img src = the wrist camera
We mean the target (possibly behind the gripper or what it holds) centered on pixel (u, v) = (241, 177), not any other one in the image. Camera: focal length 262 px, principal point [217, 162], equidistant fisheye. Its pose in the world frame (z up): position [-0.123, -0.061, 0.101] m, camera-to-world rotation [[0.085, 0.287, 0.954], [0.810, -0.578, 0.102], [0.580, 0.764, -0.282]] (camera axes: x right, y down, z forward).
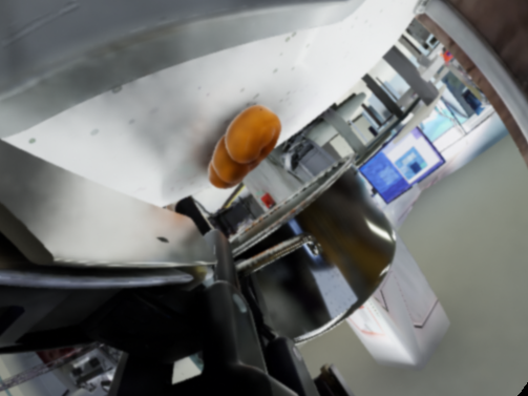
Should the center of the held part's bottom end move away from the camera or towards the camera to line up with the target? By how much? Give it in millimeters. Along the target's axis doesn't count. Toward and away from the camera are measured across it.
Unclear from this view: probably between 19.0 mm towards and 5.0 mm towards. A closer look or another angle would help.

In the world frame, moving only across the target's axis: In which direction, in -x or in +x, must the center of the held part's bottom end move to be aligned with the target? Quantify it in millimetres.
Hard to tell from this view: somewhere between 20.0 mm -x and 8.0 mm -x. A closer look or another angle would help.

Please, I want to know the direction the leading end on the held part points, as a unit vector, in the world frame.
[-0.07, 0.02, -1.00]

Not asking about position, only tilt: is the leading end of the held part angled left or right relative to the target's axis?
right

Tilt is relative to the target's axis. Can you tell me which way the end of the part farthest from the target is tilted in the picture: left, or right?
Left

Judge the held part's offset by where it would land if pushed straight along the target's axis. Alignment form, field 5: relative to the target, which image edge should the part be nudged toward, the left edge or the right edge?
Right edge

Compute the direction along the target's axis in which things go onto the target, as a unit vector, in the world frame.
[0.00, 0.00, -1.00]

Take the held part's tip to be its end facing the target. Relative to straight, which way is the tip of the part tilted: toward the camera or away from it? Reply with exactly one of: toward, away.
toward

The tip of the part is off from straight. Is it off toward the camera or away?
toward

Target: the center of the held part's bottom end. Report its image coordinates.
[268, 215]

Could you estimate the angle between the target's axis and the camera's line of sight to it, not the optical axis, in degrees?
79 degrees

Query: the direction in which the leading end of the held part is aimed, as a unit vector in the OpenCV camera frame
[-0.57, -0.80, 0.22]

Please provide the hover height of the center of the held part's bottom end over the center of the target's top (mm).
28.3 mm

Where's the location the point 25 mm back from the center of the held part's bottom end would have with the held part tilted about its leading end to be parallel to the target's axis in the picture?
[291, 246]

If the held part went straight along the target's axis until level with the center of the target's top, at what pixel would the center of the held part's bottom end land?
[241, 180]

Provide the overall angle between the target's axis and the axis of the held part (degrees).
4 degrees
